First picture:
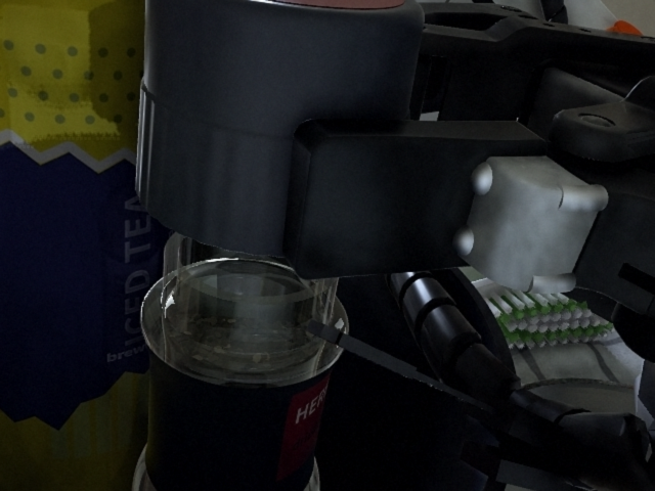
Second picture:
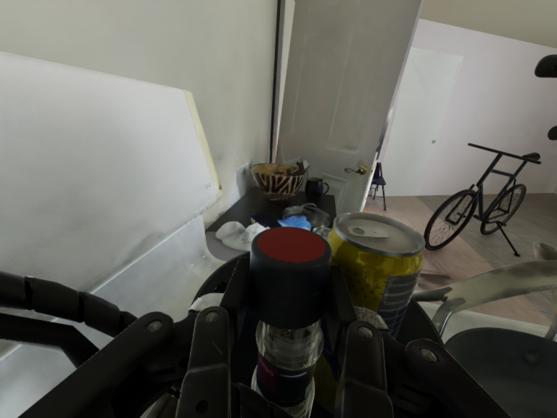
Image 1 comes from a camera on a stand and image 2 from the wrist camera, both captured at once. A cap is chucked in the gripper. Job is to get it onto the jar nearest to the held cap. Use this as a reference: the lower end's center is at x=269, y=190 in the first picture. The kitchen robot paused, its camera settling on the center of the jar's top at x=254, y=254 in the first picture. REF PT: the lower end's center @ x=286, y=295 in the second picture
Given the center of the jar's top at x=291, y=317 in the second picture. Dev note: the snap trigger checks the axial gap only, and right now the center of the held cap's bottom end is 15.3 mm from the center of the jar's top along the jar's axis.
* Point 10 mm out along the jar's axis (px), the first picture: x=259, y=207
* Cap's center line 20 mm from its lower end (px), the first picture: x=280, y=76
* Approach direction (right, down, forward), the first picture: [-0.15, 0.87, 0.47]
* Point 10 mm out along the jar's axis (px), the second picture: x=293, y=304
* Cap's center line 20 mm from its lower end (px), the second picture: x=289, y=265
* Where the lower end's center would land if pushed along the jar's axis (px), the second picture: x=284, y=316
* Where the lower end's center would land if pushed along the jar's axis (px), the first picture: x=260, y=266
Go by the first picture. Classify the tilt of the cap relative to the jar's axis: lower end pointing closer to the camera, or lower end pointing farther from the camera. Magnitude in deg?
1 deg farther
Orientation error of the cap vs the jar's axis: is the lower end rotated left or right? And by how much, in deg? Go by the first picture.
1 deg right
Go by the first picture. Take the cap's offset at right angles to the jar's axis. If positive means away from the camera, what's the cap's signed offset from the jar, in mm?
-4 mm
